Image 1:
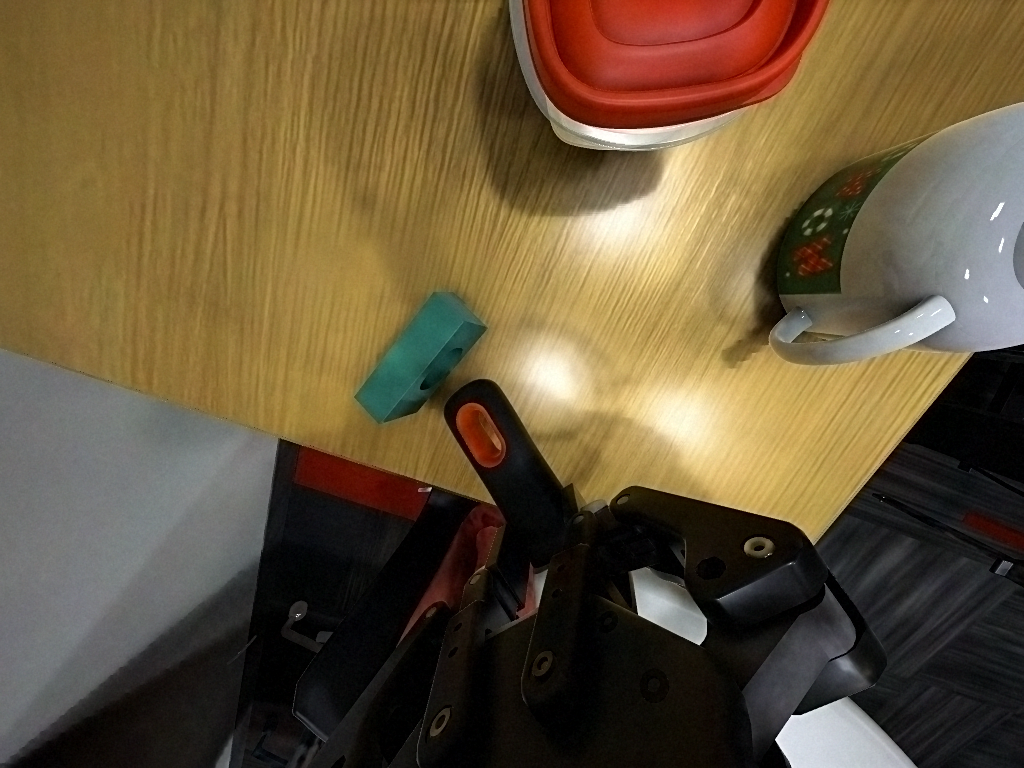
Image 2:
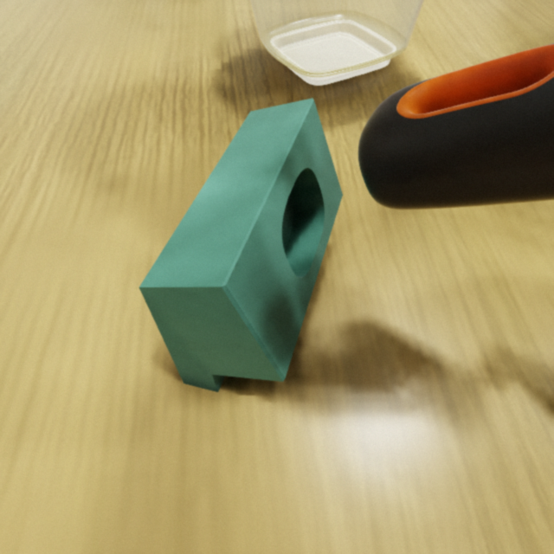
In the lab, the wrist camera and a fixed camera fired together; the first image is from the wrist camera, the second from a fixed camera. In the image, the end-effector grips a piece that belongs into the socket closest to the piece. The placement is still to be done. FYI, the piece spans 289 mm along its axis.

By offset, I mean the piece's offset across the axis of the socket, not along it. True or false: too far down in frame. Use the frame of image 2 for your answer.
False
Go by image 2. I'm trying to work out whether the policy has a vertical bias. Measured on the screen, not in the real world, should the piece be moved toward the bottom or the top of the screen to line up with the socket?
Bottom
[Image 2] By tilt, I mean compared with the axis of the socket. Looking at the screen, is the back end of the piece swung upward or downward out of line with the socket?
downward
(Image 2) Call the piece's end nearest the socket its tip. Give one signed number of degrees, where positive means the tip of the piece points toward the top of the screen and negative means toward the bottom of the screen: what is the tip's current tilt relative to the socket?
3
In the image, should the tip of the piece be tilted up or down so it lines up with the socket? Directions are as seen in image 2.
down
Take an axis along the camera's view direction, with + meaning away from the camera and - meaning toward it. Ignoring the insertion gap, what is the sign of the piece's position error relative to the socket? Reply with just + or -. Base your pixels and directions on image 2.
-
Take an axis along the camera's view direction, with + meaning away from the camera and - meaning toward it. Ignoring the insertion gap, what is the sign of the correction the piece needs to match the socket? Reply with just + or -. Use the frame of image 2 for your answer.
+
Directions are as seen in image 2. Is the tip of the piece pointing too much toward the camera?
No
